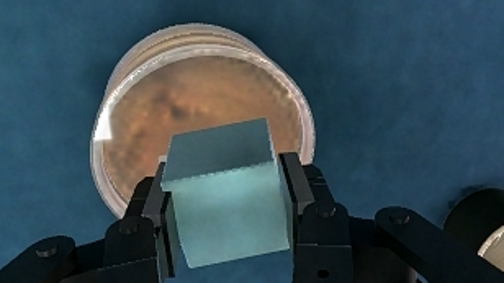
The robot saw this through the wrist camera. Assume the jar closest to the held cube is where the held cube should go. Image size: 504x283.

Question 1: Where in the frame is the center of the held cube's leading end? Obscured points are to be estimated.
(229, 165)
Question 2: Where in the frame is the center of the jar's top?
(210, 156)
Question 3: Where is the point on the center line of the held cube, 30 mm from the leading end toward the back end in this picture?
(229, 216)
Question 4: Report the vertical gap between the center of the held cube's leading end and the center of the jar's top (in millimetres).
7.9 mm
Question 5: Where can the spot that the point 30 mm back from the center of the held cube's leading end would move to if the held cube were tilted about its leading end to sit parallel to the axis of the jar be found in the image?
(245, 210)
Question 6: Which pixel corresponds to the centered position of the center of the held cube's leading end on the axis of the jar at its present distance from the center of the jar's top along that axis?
(213, 166)
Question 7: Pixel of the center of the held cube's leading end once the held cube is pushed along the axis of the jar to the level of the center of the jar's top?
(225, 156)
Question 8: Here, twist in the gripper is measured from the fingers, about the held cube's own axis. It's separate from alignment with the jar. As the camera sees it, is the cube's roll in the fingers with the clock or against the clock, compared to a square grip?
against the clock
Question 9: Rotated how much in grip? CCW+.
+8°
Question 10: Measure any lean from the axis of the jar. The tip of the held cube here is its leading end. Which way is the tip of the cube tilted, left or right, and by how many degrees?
Right, 10 degrees
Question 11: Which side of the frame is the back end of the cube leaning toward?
Left
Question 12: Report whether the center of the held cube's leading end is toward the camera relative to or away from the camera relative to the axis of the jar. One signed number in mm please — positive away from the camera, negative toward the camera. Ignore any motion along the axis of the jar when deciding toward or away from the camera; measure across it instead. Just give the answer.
2.0
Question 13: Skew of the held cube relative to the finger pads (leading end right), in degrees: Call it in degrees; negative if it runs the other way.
0
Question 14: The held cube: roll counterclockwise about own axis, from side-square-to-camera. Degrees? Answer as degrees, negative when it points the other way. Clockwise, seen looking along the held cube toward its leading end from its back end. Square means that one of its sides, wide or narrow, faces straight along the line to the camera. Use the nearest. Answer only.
12
